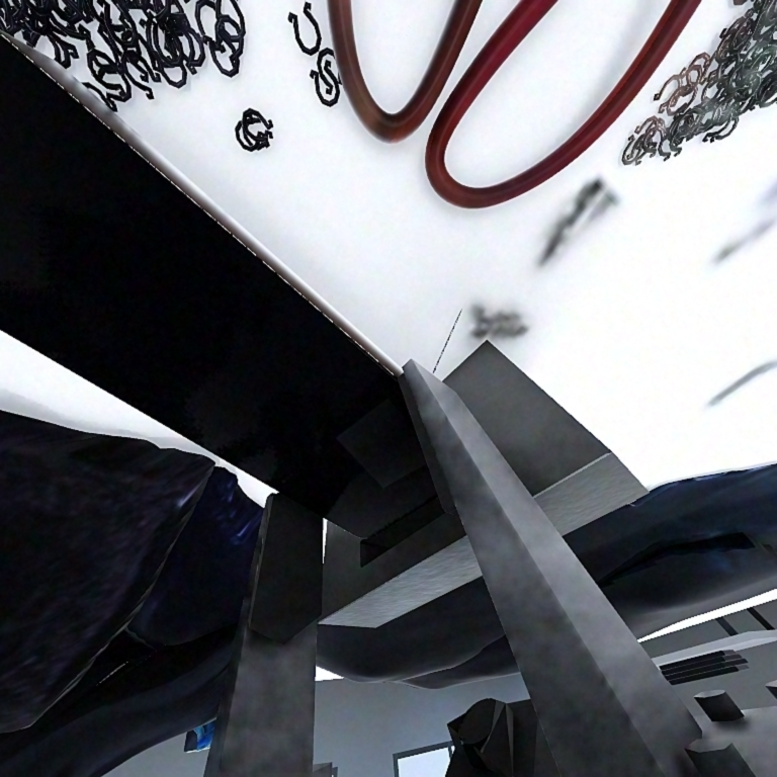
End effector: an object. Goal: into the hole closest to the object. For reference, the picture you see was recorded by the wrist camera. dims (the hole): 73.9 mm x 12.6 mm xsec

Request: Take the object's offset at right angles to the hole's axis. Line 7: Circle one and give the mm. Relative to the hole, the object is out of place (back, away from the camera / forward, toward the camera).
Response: Forward, toward the camera, 9.1 mm
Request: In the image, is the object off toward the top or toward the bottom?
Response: Top
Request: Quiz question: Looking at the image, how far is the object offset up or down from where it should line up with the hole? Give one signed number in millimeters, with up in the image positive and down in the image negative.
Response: +10.8 mm
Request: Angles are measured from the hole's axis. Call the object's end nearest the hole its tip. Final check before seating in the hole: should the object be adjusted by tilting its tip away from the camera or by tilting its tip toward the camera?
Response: It should be adjusted by tilting its tip 6° away from the camera.
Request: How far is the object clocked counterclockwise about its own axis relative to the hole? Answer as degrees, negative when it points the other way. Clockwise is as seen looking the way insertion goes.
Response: -2
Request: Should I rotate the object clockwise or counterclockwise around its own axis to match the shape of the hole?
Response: counterclockwise
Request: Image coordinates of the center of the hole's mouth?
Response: [409, 520]
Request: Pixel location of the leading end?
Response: [420, 496]
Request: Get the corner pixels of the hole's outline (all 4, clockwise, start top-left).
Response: [359, 541], [465, 464], [478, 491], [360, 568]
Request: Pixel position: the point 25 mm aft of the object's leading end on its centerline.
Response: [377, 466]
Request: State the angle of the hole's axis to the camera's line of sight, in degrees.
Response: 47
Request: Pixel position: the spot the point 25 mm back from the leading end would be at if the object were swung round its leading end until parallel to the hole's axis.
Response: [376, 478]
